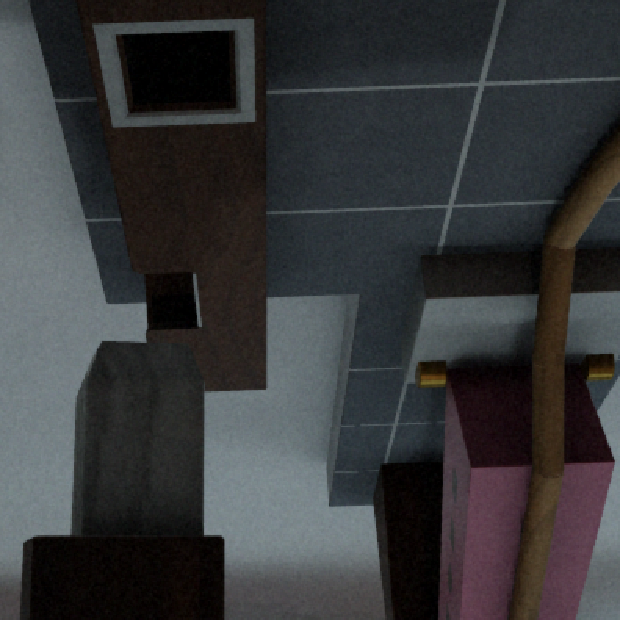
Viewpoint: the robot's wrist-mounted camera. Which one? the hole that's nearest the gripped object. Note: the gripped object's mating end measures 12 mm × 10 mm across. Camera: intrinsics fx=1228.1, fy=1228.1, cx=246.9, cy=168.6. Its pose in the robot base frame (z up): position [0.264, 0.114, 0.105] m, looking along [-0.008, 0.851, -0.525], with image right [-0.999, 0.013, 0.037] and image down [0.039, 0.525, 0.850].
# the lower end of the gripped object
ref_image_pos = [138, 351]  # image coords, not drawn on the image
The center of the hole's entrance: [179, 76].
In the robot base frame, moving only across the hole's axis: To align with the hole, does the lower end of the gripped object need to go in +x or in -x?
-x
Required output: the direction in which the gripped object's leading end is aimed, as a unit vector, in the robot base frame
[-0.03, -0.24, -0.97]
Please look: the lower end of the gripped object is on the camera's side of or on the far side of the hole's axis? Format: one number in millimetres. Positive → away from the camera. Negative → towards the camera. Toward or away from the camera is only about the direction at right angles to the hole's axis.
-0.3
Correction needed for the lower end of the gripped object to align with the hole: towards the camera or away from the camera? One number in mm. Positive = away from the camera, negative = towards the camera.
+0.3
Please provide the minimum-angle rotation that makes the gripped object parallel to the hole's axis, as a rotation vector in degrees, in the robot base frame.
[14, -2, 0]
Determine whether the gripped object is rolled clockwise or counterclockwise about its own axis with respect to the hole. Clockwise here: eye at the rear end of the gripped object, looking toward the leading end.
clockwise
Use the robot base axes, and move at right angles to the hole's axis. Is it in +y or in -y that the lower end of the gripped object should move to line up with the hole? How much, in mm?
0.6 mm +y
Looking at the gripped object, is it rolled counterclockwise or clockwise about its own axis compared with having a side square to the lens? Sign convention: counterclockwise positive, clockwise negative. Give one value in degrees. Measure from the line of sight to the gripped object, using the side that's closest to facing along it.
-7
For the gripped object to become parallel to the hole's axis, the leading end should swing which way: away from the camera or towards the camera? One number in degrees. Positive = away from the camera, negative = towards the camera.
+14
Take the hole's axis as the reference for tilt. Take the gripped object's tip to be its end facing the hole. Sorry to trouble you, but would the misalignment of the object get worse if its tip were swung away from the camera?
No
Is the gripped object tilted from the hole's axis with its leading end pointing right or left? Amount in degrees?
1° right
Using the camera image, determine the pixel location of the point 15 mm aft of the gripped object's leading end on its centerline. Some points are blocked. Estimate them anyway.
[134, 525]
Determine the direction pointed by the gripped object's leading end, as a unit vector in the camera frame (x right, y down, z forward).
[0.00, -0.95, 0.30]
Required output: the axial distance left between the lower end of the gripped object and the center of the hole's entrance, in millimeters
30.6
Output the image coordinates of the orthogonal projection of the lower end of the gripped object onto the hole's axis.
[181, 352]
